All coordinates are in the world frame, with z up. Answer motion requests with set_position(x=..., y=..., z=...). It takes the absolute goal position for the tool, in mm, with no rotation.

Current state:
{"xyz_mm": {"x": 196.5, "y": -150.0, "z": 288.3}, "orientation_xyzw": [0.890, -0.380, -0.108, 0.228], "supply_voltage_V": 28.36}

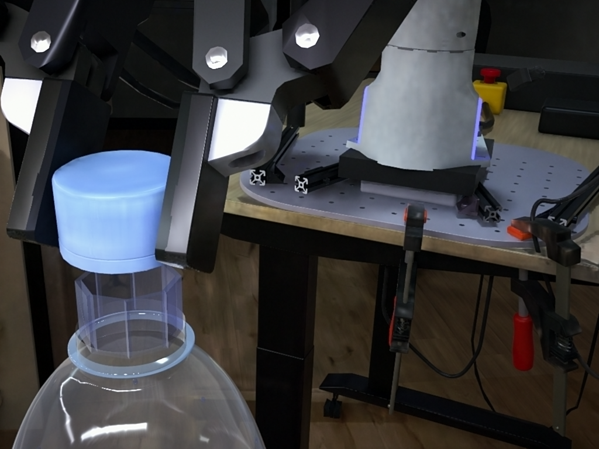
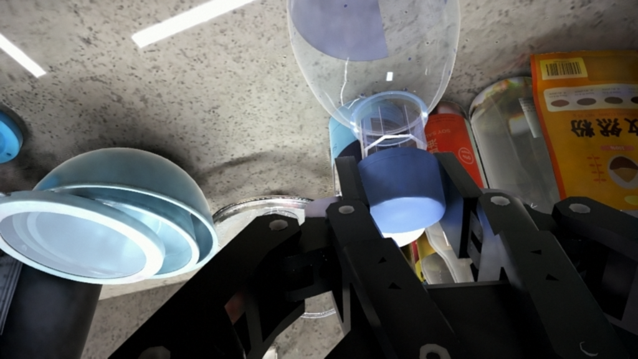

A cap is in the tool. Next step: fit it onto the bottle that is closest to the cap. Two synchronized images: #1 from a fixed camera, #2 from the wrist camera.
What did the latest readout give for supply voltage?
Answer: 28.36 V
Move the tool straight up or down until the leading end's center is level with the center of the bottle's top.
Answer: set_position(x=196.5, y=-150.0, z=280.0)
